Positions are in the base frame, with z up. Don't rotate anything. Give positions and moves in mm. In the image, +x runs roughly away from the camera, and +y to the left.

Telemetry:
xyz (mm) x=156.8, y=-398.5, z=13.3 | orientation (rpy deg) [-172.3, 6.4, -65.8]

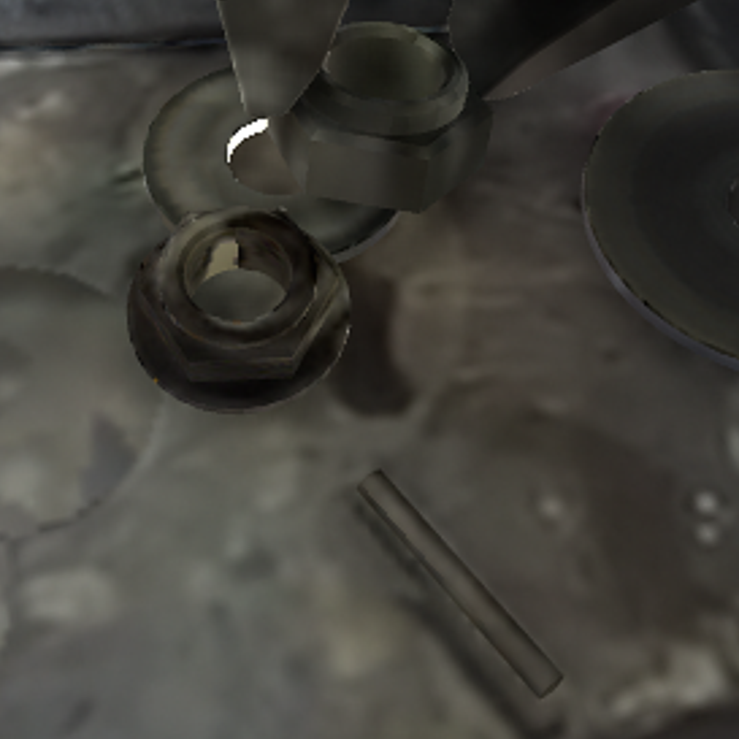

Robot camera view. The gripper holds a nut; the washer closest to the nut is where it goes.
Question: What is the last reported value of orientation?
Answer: [-172.3, 6.4, -65.8]
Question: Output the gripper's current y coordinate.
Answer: -398.5
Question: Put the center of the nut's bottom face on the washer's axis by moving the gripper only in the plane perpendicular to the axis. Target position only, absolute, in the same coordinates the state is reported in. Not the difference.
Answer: x=158.5, y=-388.2, z=13.3
